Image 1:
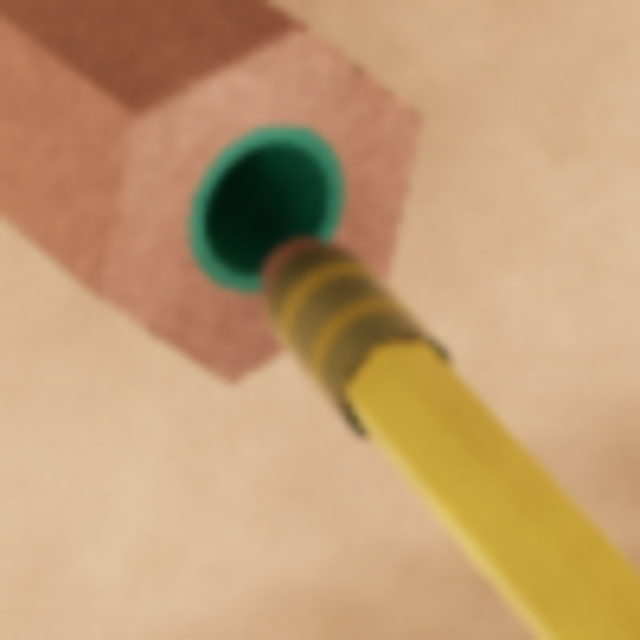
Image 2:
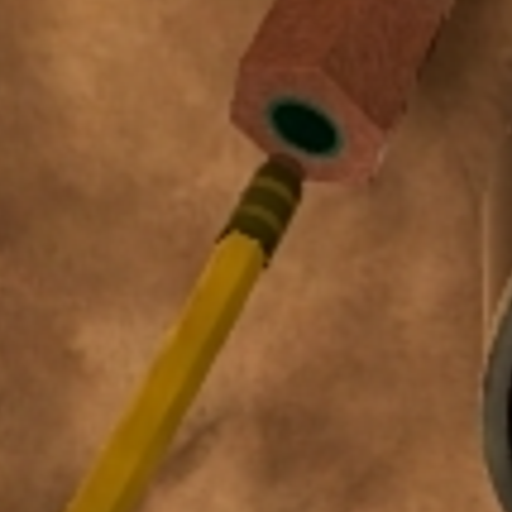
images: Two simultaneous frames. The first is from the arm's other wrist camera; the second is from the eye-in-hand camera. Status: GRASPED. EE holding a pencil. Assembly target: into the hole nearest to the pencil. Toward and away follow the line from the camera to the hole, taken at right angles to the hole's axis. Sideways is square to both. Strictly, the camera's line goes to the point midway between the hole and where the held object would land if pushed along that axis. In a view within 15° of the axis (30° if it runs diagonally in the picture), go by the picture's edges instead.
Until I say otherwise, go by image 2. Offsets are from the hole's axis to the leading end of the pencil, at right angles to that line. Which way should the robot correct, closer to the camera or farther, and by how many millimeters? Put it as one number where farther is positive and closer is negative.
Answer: +3.2 mm
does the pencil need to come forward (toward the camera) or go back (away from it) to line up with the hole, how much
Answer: back, 3.2 mm
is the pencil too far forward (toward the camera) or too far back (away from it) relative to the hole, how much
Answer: too far forward, 3.2 mm
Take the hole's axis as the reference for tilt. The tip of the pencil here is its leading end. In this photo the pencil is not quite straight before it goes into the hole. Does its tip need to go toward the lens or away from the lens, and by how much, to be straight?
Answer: Toward the lens, 9°
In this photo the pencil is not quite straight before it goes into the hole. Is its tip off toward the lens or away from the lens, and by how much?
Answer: Away from the lens, 9°
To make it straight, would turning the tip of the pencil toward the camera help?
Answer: Yes
